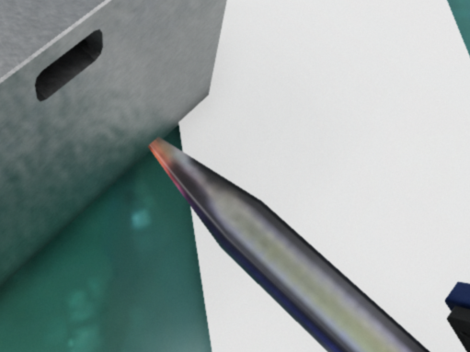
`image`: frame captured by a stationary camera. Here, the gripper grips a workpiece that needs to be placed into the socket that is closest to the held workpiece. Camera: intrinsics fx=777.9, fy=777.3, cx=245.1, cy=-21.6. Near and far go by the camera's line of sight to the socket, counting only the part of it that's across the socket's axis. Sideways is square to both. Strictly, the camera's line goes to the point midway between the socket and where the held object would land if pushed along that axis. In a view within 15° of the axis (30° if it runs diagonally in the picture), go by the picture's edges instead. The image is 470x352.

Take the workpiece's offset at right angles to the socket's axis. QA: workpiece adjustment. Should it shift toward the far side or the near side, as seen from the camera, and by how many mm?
Far side, 2 mm
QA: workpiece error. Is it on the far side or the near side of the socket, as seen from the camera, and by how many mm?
Near side, 2 mm
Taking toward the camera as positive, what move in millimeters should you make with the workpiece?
-2 mm
